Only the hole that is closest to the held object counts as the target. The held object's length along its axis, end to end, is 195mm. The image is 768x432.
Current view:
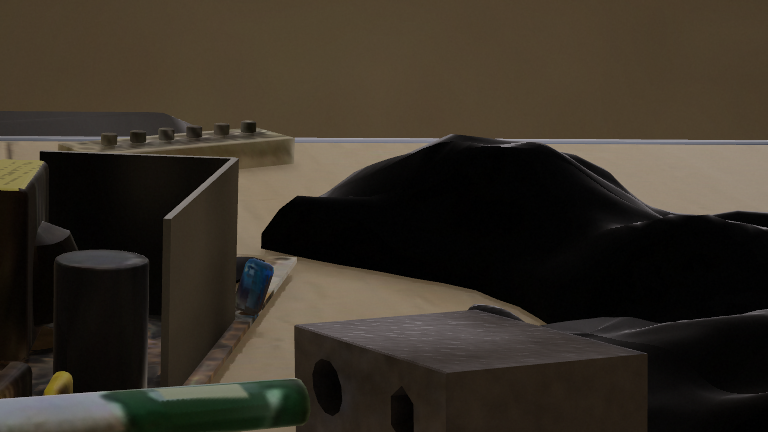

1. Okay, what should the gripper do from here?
Move the held object 2.2 mm toward the top of the picture. Then slide it straight in.
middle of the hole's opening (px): (327, 387)
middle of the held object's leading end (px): (299, 401)
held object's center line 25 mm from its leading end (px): (180, 411)
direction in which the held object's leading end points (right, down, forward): [0.88, -0.04, 0.47]
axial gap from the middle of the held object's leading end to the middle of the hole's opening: 5.9 mm
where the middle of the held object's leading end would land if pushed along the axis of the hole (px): (327, 398)
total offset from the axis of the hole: 2.3 mm
